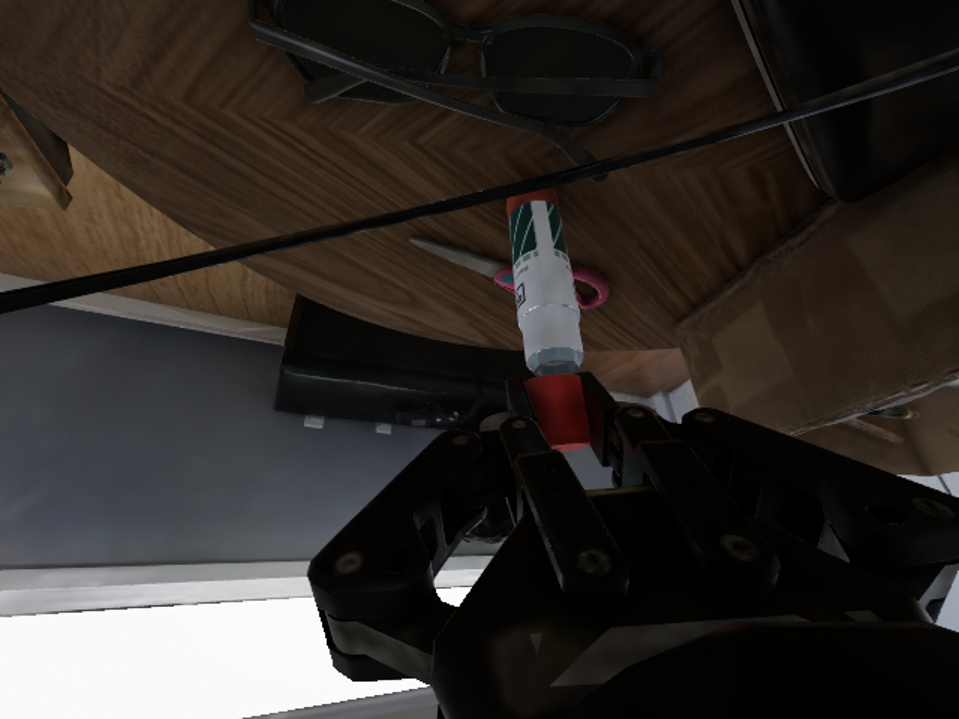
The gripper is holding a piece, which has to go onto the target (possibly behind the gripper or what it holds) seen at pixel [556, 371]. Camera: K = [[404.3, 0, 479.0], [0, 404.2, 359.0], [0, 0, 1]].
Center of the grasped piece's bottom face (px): (549, 384)
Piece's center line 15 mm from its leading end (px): (554, 419)
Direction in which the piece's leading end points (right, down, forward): [-0.09, -0.93, 0.35]
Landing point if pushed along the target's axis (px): (548, 378)

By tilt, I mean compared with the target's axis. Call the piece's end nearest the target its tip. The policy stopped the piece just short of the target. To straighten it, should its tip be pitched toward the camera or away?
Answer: Its tip should be pitched away from the camera.

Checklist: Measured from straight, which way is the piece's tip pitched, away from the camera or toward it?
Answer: The tip is pitched 9° toward the camera.

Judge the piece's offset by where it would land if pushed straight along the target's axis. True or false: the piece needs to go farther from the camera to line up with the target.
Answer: False
